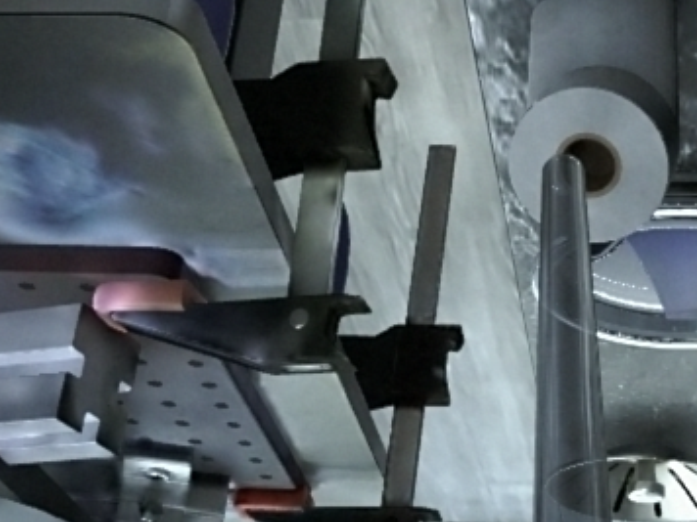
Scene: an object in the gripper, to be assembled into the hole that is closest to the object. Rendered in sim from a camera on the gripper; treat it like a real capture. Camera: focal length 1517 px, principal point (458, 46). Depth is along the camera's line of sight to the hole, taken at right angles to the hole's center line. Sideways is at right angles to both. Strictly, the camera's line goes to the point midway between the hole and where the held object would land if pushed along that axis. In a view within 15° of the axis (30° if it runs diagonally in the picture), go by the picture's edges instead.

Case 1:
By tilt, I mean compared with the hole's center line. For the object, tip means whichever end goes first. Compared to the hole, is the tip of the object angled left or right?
Left.
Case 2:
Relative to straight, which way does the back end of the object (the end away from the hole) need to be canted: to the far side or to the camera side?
Far side
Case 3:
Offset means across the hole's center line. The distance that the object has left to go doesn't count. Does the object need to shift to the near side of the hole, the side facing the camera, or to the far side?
near
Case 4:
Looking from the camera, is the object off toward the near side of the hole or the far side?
Far side
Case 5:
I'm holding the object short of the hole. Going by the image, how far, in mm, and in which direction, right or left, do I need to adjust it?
4 mm, right
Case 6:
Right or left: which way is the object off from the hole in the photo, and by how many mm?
Left, 4 mm
